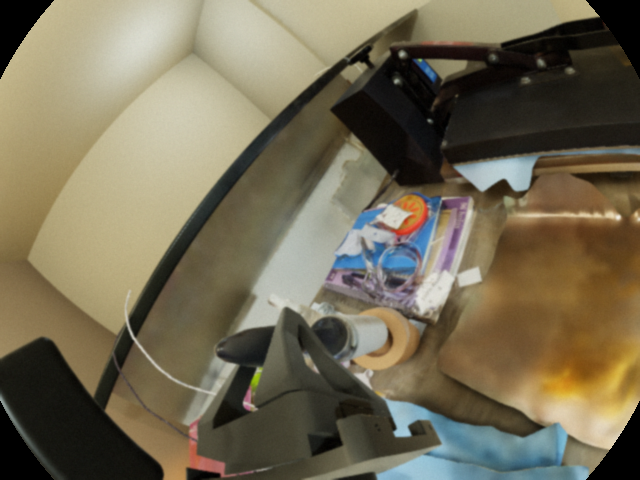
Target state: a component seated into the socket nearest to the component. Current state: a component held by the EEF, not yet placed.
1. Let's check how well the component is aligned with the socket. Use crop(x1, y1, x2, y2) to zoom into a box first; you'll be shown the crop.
crop(290, 290, 400, 400)
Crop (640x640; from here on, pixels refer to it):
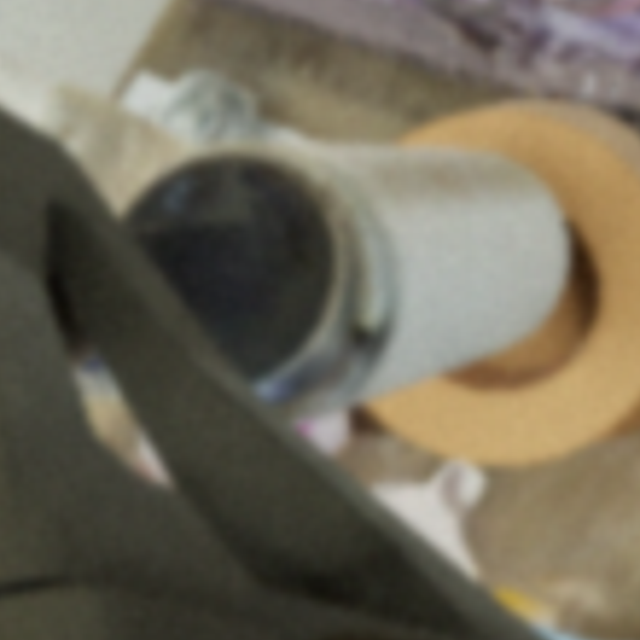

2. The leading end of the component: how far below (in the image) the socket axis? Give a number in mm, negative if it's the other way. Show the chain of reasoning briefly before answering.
Leading end at (467, 252), socket at (494, 292)
Gap along the axis ≈ 7.4 mm
Pushed straight in, it lands at (476, 246)
Its miss has a component of 45.2 px up in the image
Scale that way ≈ 4.86 px/mm
Offset = 45.2 / 4.86 = 9.3 mm
=> -9.3

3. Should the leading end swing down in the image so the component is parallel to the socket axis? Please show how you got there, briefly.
Leading end at (467, 252)
50 mm back along its center line: (376, 268)
If it were straight, that would be at (395, 299)
The difference has a component of 29.9 px up in the image
At about 5.95 px/mm, that's 29.9 / 5.95 = 5.0 mm
Its tail end leans asin(5.0 / 50) = 6° that way, so its leading end points down in the image
=> No

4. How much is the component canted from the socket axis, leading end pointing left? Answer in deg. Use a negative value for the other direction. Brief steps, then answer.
Leading end at (467, 252)
50 mm back along its center line: (376, 268)
If it were straight, that would be at (395, 299)
The difference has a component of 19.8 px left
At about 5.94 px/mm, that's 19.8 / 5.94 = 3.3 mm
Its tail end leans asin(3.3 / 50) = 4° that way, so its leading end points right
=> -4
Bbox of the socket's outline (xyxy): [392, 190, 599, 391]
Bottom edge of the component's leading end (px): (463, 356)
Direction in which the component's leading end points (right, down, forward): [0.48, 0.29, 0.83]
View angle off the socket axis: 16°
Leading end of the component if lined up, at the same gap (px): (486, 299)
